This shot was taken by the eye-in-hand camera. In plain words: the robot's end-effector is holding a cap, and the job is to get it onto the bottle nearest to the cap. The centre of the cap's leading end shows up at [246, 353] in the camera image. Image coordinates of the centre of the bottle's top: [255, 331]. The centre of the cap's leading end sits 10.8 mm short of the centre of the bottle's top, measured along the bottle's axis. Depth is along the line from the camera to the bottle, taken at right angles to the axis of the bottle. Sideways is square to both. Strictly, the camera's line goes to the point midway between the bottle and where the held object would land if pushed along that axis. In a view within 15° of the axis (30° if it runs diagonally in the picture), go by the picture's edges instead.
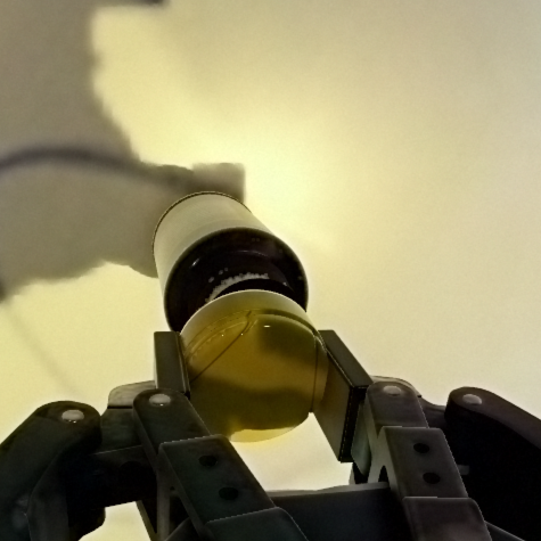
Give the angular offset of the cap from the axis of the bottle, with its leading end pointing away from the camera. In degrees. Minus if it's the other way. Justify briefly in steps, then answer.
If it were straight, the cap would be seen about 27° from end-on
It's seen about 36° from end-on
Its rear end leans 36 - 27 = 9° further from the camera, so its leading end points nearer to the camera
Final answer: -9
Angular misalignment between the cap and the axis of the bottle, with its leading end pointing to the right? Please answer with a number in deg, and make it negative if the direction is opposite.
4
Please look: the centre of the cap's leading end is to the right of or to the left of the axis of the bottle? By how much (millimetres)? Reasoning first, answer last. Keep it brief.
Leading end at [246, 353], bottle at [255, 331]
Gap along the axis ≈ 10.8 mm
Pushed straight on, it lands at [240, 338]
Its miss has a component of 16.2 px to the left
Scale that way ≈ 3.39 px/mm
Offset = 16.2 / 3.39 = 4.8 mm
Final answer: 4.8 mm left
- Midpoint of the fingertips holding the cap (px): [242, 362]
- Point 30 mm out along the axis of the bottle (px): [278, 377]
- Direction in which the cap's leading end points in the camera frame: [-0.05, -0.49, 0.87]
